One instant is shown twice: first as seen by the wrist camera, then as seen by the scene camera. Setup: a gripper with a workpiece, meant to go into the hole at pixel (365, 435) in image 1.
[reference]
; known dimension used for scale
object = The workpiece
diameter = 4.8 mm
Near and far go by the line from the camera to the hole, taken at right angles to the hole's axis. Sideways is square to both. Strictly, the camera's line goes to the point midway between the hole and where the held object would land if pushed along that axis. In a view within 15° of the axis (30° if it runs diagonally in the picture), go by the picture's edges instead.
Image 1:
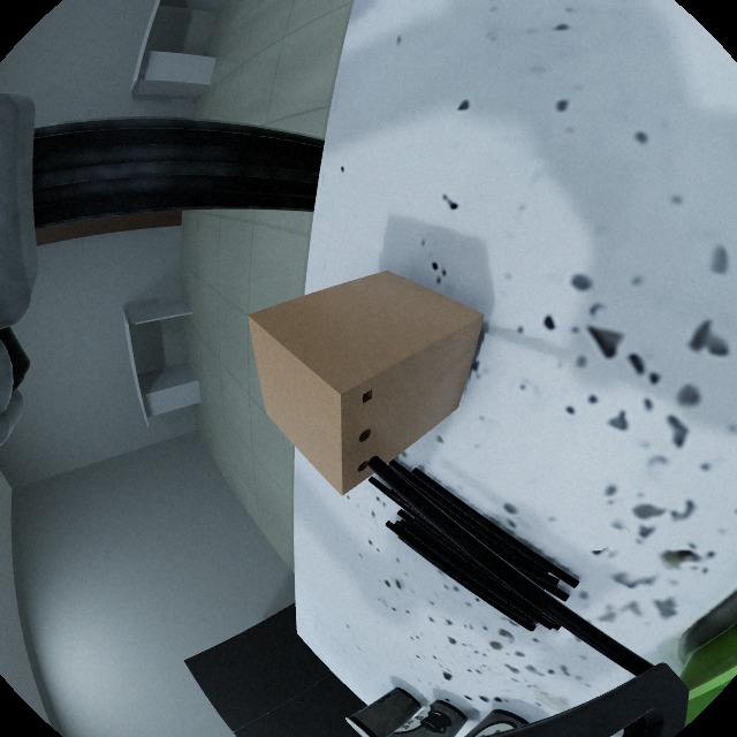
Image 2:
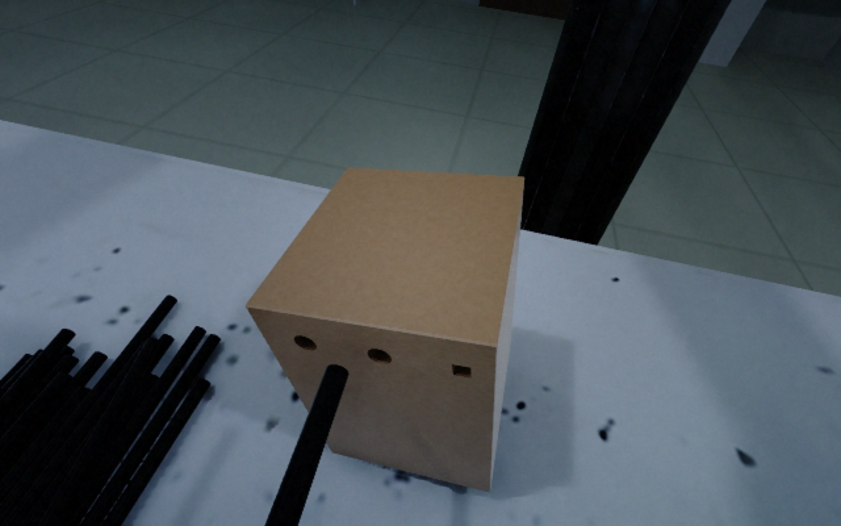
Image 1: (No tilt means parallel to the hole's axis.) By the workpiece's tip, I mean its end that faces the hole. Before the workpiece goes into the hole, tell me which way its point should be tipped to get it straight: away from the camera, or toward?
Toward
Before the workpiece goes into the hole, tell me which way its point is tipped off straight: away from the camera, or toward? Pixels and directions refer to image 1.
Away
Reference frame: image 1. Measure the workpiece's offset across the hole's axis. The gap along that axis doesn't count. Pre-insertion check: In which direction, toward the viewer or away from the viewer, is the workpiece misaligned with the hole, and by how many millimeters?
Away from the viewer, 4.9 mm
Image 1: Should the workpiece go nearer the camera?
Yes
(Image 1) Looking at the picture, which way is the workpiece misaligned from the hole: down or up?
Down
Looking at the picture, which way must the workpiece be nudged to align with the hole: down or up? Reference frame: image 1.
Up
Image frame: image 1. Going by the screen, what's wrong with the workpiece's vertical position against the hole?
It's low
